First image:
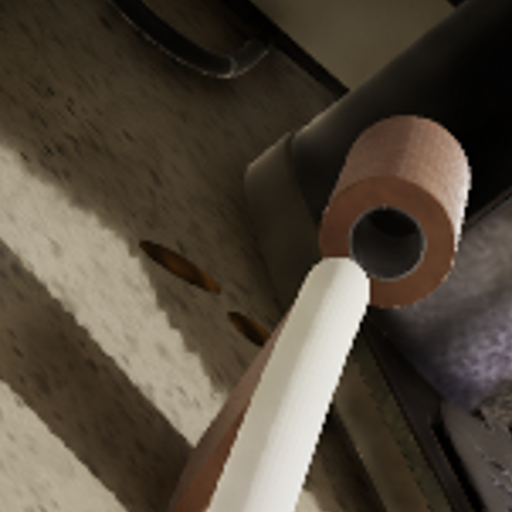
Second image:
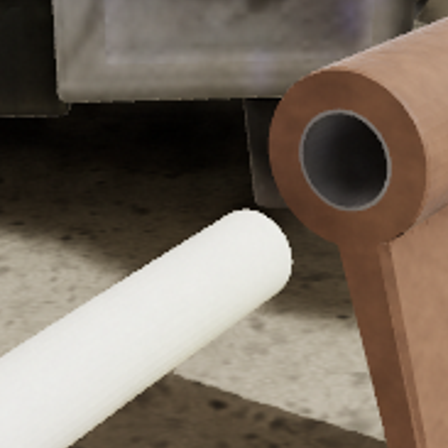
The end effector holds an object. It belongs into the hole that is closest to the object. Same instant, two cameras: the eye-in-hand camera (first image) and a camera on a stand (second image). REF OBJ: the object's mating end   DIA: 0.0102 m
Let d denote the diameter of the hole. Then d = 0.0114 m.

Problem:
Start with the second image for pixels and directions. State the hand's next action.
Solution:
Swing the object's tail end 3° toward the top of the picture and 3° nearer to the camera, pivoting on its leading end. Shift the object 4 mm toward the top of the picture and 5 mm nearer to the camera. Then guide it straight in.
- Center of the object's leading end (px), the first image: [339, 285]
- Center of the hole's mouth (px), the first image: [386, 243]
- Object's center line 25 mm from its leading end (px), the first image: [310, 343]
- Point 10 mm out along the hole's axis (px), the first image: [381, 261]
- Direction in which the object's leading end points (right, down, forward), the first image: [0.20, -0.34, 0.92]
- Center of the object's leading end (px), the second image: [262, 246]
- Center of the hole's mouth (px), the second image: [344, 161]
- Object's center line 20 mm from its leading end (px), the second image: [146, 323]
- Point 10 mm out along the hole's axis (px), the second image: [296, 186]
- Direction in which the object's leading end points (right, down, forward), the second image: [0.64, -0.42, 0.65]
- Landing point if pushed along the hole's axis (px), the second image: [329, 208]
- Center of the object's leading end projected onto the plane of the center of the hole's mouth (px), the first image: [349, 258]

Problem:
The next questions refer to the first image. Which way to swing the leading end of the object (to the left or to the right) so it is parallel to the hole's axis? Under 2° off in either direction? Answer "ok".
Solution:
Left
